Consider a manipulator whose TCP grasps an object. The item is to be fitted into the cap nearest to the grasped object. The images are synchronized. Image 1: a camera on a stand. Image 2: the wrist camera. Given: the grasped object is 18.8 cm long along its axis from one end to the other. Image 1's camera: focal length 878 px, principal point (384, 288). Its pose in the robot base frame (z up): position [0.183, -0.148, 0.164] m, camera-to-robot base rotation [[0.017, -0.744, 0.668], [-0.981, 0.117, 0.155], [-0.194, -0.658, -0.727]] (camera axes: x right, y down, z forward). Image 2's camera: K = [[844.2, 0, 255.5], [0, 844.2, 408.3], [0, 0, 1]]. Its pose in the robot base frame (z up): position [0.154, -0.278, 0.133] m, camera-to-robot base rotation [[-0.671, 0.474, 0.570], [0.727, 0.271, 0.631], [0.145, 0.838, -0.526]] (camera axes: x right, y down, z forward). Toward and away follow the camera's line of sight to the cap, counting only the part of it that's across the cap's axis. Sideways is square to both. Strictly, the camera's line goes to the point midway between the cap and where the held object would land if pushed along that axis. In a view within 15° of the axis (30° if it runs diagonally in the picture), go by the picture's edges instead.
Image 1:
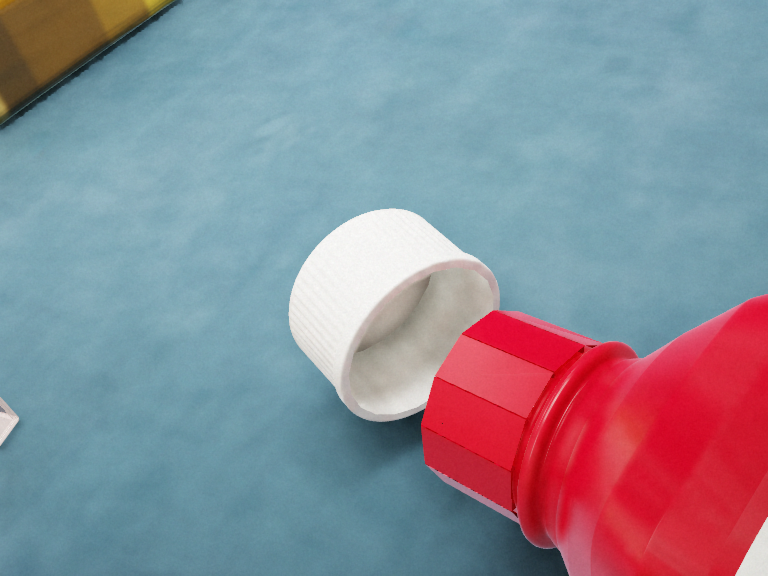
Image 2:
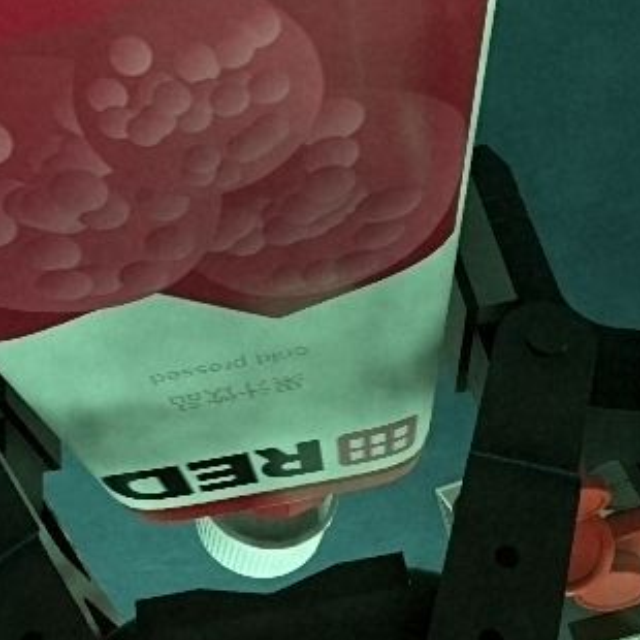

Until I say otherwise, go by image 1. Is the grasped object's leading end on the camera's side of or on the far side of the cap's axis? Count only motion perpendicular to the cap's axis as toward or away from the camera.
Camera's side
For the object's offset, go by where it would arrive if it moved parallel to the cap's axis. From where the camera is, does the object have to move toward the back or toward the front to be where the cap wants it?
back
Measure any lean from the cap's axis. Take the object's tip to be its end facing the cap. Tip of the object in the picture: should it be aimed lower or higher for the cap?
higher
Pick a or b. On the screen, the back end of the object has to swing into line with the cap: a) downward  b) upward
a
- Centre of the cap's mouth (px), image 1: (424, 343)
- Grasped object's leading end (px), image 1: (481, 396)
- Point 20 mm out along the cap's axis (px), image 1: (490, 407)
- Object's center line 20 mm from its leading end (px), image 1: (577, 440)
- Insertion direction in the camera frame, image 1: [-0.56, -0.53, 0.63]
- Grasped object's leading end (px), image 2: (279, 453)
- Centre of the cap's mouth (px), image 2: (268, 482)
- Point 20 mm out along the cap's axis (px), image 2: (278, 444)
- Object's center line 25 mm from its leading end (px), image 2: (267, 413)
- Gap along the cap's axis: 18.1 mm
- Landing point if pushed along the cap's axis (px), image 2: (269, 487)
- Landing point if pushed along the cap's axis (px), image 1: (422, 339)
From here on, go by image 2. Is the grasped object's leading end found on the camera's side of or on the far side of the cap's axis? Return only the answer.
Camera's side
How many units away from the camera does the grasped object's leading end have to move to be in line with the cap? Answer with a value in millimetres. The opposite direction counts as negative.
+1.4
